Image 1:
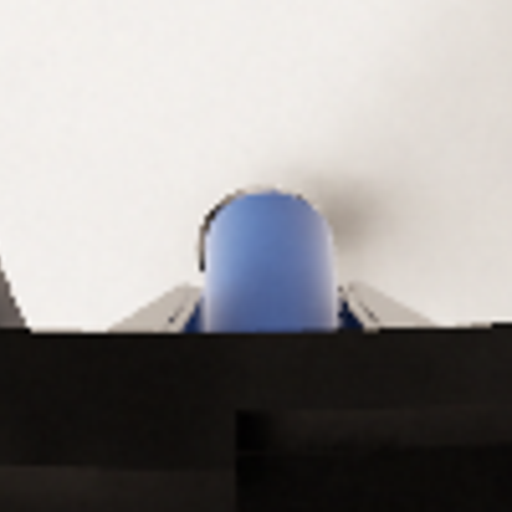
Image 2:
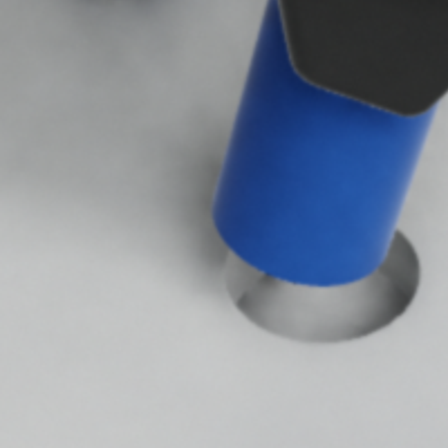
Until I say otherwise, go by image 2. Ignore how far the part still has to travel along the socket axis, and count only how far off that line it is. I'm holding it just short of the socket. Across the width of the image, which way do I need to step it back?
To the right.
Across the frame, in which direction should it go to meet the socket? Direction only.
right
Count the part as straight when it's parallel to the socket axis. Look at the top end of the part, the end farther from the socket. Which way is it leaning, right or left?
Right
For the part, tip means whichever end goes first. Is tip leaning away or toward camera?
toward
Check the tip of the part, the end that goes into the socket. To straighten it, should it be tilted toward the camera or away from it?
Away from it
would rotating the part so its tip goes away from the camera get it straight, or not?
yes
